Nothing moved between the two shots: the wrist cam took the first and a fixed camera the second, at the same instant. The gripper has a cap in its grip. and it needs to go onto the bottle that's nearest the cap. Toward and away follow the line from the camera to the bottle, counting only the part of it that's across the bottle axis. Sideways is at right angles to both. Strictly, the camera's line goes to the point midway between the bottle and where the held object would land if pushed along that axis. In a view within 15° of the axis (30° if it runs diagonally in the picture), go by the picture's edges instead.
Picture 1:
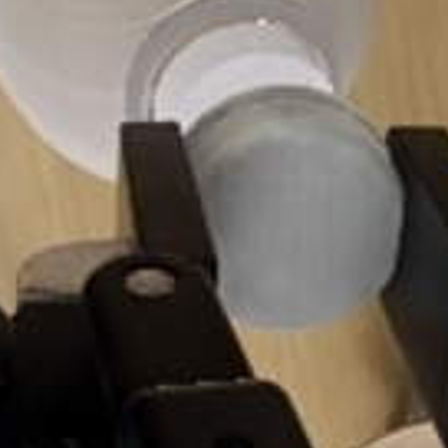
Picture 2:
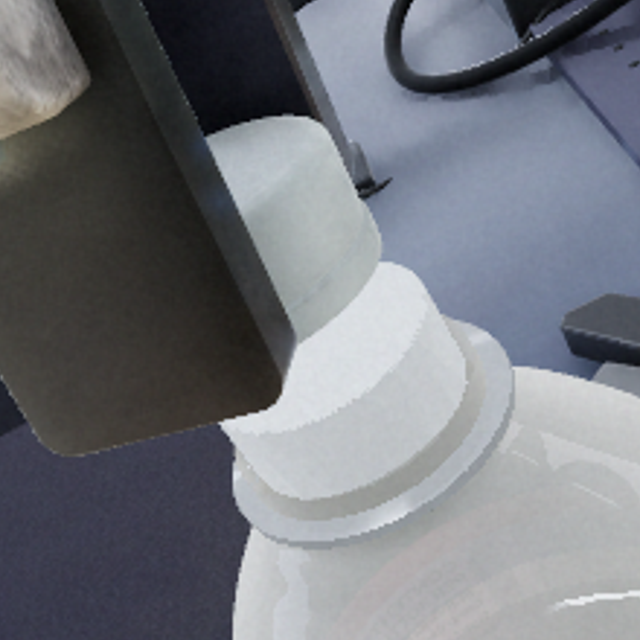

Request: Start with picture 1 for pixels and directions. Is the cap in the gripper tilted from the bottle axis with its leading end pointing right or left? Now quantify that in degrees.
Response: Right, 5°
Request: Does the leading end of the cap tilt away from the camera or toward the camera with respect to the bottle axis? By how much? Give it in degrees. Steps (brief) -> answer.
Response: If it were straight, the cap would be seen about 34° from end-on
It's seen about 28° from end-on
Its back end leans 34 - 28 = 6° toward the camera, so its leading end points away from the camera
=> Away, 6°
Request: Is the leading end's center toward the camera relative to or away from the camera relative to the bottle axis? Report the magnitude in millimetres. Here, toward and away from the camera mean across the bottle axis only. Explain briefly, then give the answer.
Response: Picture 1: leading end at (278, 190), bottle at (255, 133)
Picture 2: leading end at (232, 305), bottle at (311, 343)
Let g be the gap along the axis, d the offset away from picture 1's camera, and s the offset to the right in picture 1
s ≈ -1.0 mm
In picture 1 it looks 7.3 mm out along the axis: 0.53 g + 0.85 d = 7.3
In picture 2 it looks 6.7 mm out along the axis: 0.85 g - 0.04 d - 0.52 s = 6.7
Solving: g = 7.5 mm, d = 3.9 mm
=> Away, 3.9 mm
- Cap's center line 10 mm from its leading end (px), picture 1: (291, 228)
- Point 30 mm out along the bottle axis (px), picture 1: (329, 264)
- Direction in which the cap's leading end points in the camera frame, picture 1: [-0.02, -0.37, 0.93]
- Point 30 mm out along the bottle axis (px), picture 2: (133, 67)
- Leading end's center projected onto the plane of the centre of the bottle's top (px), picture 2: (272, 364)
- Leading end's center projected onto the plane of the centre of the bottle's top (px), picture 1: (261, 160)
